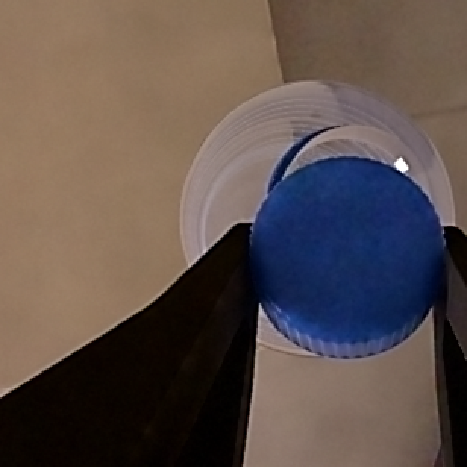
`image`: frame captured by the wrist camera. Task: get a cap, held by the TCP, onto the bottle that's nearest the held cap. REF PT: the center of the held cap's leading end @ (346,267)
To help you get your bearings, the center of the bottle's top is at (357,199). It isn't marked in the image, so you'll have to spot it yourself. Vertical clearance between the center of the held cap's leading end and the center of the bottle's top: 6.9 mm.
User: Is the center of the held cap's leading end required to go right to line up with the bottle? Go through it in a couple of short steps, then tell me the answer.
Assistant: Leading end at (346,267), bottle at (357,199)
Gap along the axis ≈ 6.9 mm
Pushed straight on, it lands at (340,267)
Its miss has a component of 17.6 px left
Scale that way ≈ 5.87 px/mm
Offset = 17.6 / 5.87 = 3.0 mm
Answer: Yes
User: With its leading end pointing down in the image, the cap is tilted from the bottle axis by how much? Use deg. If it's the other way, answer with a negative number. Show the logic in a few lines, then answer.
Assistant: Leading end at (346,267)
10 mm back along its center line: (347,249)
If it were straight, that would be at (357,268)
The difference has a component of 18.4 px up in the image
At about 6.85 px/mm, that's 18.4 / 6.85 = 2.7 mm
Its back end leans asin(2.7 / 10) = 16° that way, so its leading end points down in the image
Answer: 16
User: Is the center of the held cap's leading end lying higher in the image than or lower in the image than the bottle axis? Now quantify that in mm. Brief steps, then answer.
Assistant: Leading end at (346,267), bottle at (357,199)
Gap along the axis ≈ 6.9 mm
Pushed straight on, it lands at (340,267)
Its miss has a component of 68.0 px down in the image
Scale that way ≈ 5.92 px/mm
Offset = 68.0 / 5.92 = 11.5 mm
Answer: 11.5 mm lower
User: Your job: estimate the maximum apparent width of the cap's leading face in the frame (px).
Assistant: 186
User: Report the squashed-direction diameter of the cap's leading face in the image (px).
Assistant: 178
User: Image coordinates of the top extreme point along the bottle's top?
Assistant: (357,124)
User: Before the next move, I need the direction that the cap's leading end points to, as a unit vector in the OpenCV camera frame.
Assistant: [0.01, 0.46, 0.89]
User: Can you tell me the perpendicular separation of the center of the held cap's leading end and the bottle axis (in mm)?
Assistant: 11.9
